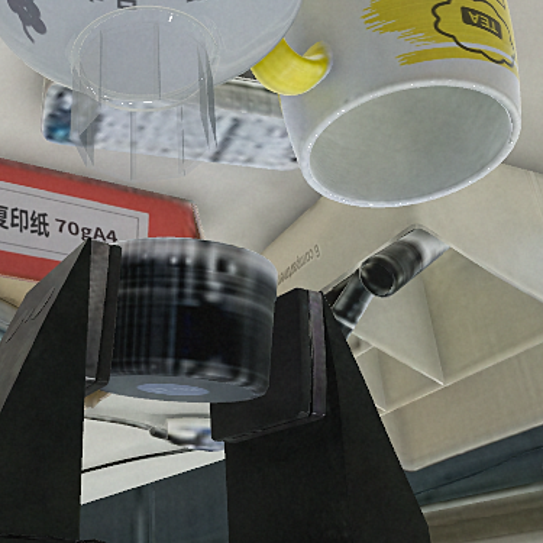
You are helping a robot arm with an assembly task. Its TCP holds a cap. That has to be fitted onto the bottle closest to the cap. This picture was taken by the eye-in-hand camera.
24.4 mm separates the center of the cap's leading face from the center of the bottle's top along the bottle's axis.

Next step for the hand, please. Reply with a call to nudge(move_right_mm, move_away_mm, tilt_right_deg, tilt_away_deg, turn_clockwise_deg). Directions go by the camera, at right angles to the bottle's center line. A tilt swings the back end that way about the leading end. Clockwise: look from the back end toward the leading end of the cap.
nudge(-5.6, -1.8, 5, -11, 0)
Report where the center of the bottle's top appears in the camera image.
[144, 143]
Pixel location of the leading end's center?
[179, 268]
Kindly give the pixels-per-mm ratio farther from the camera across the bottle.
3.4
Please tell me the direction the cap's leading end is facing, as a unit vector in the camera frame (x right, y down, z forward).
[0.08, -0.96, 0.29]
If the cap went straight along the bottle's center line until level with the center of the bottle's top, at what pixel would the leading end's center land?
[175, 148]
